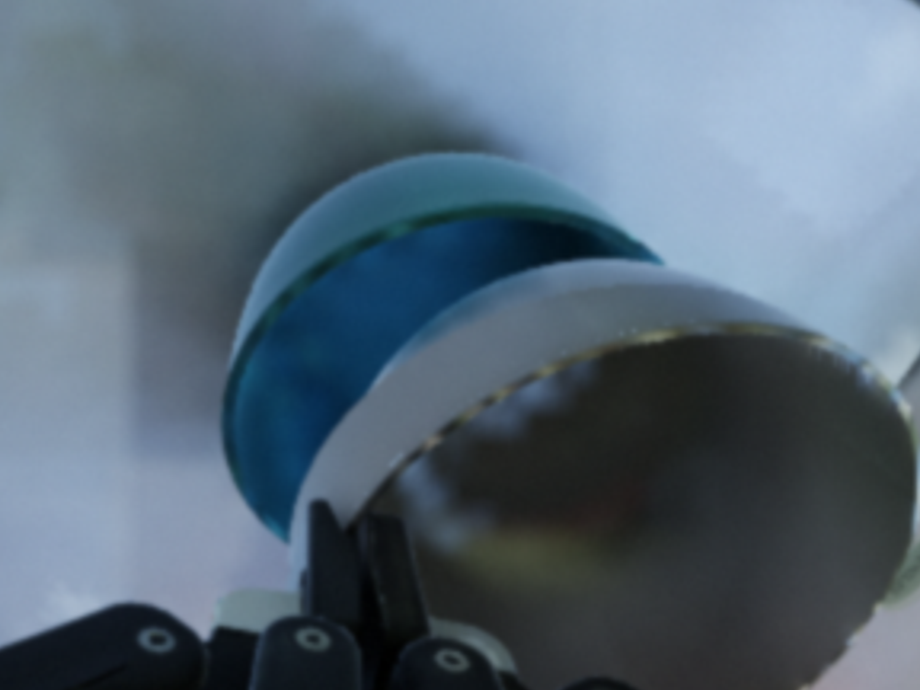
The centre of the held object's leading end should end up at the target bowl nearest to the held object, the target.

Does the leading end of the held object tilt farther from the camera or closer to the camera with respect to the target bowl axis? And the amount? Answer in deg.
Farther, 5°

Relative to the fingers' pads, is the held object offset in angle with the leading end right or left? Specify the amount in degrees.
Left, 8°

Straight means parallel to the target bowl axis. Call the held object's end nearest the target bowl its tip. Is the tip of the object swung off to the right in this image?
No.

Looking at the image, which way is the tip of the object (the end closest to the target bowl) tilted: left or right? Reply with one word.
left

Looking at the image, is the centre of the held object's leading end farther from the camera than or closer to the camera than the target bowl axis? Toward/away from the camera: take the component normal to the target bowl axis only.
Closer
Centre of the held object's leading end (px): [544, 414]
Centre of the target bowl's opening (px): [472, 422]
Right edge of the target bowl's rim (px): [692, 341]
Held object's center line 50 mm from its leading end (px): [623, 567]
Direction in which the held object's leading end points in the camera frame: [-0.27, -0.39, 0.88]
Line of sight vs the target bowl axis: 44°
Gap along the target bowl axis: 0.015 m
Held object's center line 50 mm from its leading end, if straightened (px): [615, 587]
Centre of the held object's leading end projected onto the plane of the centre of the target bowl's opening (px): [527, 372]
